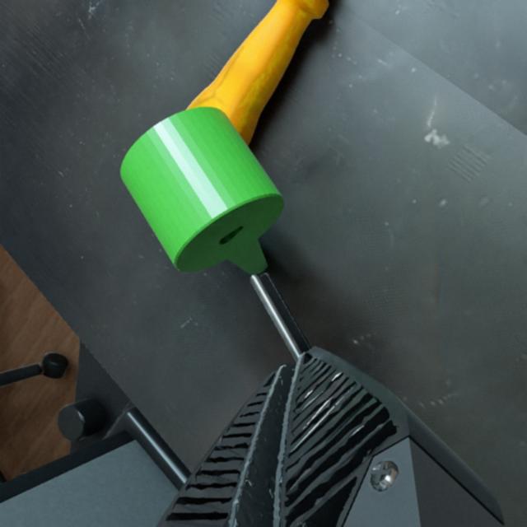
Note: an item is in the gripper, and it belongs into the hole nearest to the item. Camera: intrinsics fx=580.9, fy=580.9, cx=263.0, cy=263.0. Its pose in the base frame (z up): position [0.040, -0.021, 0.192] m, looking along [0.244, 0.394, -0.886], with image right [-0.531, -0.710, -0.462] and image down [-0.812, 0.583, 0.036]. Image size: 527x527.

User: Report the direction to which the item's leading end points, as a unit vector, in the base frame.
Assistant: [1.00, -0.05, -0.02]
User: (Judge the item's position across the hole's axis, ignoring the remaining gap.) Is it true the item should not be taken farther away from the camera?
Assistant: No
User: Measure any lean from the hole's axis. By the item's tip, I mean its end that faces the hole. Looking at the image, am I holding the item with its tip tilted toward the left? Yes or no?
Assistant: No
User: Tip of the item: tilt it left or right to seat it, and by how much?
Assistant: Left by 3°
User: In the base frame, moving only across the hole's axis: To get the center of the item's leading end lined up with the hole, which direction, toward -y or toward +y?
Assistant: +y
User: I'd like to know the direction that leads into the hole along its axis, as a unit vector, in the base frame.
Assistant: [1.00, 0.00, 0.00]
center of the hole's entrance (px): (231, 235)
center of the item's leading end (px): (257, 273)
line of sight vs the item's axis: 77°
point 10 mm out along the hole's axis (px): (250, 265)
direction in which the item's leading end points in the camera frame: [-0.48, -0.84, 0.24]
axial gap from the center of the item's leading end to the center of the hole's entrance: 1.5 cm
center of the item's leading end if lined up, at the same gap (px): (260, 280)
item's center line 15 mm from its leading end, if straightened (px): (288, 322)
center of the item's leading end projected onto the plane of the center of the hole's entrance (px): (226, 226)
